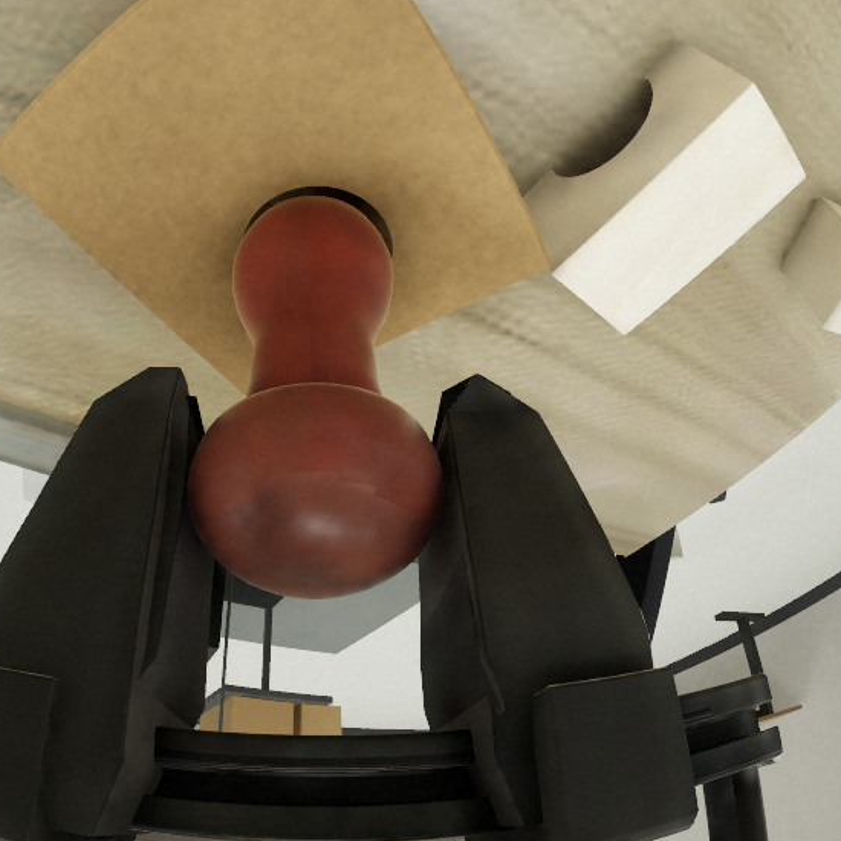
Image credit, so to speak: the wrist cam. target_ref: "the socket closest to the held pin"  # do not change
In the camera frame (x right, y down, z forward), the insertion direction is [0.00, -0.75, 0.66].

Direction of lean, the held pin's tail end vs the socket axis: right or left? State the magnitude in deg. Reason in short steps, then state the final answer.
Leading end at [312, 254]
50 mm back along its center line: [316, 517]
If it were straight, that would be at [307, 519]
The difference has a component of 8.8 px right
At about 9.41 px/mm, that's 8.8 / 9.41 = 0.9 mm
Its tail end leans asin(0.9 / 50) = 1° that way, so its leading end points left
Answer: Right, 1°

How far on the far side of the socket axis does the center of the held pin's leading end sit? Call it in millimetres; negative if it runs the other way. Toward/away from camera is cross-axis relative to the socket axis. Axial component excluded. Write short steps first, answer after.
Leading end at [312, 254], socket at [317, 253]
Gap along the axis ≈ 3.1 mm
Pushed straight in, it lands at [312, 244]
Its miss has a component of 8.2 px towards the camera
Scale that way ≈ 4.82 px/mm
Offset = 8.2 / 4.82 = 1.7 mm
Answer: -1.7

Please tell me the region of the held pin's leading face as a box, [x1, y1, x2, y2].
[242, 192, 381, 309]

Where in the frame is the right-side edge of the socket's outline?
[392, 255]

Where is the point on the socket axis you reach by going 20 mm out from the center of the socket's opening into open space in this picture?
[316, 327]

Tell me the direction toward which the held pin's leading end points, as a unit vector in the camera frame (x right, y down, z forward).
[-0.02, -0.74, 0.67]

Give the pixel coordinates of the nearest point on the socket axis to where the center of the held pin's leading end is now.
[317, 263]
